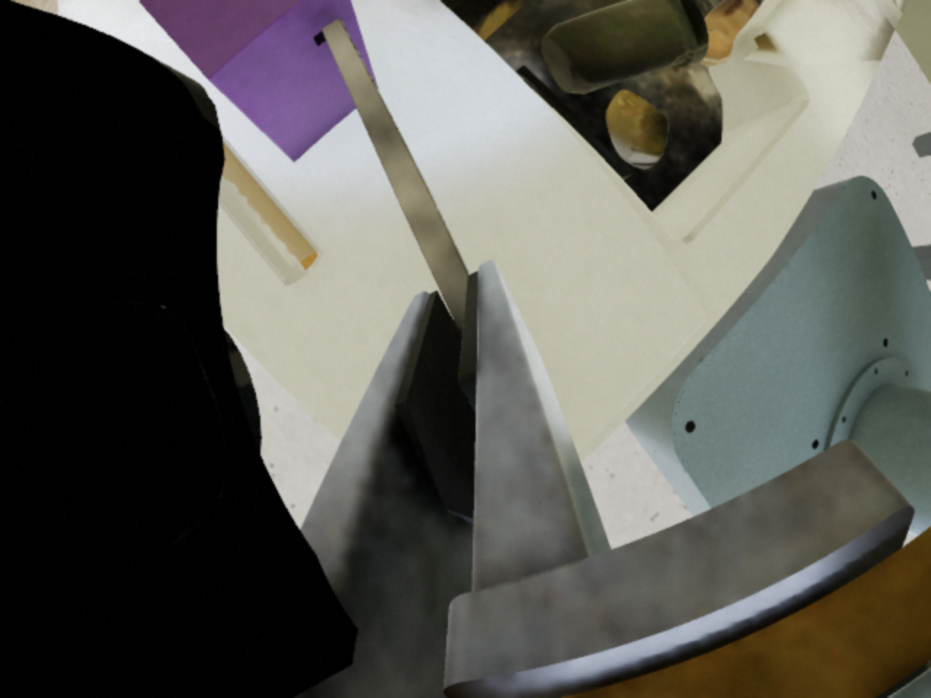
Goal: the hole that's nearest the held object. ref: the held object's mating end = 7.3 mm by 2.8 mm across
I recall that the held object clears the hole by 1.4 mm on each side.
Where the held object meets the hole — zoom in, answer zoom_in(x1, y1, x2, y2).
zoom_in(250, 0, 420, 170)
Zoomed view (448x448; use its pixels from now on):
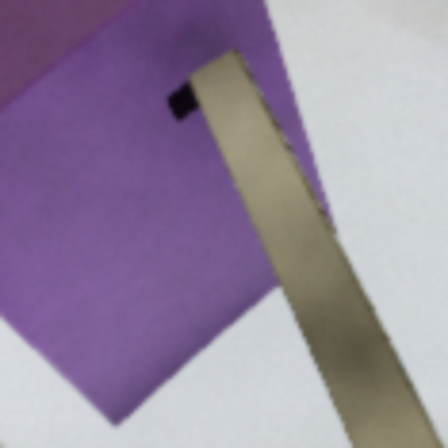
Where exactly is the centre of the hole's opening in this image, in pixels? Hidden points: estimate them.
[205, 85]
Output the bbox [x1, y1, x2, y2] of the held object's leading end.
[185, 46, 244, 86]
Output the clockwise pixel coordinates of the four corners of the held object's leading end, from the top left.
[185, 75], [234, 46], [244, 58], [195, 86]
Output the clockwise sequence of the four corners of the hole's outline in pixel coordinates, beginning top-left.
[165, 98], [234, 46], [244, 72], [177, 123]
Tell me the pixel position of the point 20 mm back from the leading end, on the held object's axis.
[279, 199]
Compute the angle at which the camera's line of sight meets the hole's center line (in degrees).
54
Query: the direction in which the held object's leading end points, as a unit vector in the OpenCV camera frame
[-0.42, -0.90, -0.11]
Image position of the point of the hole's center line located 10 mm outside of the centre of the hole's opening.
[256, 129]
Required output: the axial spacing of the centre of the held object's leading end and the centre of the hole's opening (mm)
5.8
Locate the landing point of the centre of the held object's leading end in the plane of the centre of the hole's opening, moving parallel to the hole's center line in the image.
[184, 41]
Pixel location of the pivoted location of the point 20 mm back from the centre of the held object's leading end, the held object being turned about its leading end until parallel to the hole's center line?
[329, 166]
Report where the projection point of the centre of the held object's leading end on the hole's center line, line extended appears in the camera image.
[234, 110]
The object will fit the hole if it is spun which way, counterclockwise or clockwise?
clockwise
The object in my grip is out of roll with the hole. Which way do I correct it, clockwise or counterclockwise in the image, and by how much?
Clockwise, by 12°.
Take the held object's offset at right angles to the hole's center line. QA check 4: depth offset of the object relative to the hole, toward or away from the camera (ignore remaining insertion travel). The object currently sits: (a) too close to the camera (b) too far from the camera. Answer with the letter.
a
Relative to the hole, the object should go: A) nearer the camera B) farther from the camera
B
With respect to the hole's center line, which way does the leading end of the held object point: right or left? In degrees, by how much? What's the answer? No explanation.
17° right
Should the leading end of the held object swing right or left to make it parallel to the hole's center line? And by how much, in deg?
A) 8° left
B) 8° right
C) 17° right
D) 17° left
D
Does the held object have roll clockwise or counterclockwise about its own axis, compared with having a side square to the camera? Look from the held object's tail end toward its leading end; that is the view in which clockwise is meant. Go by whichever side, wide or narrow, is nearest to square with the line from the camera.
counterclockwise
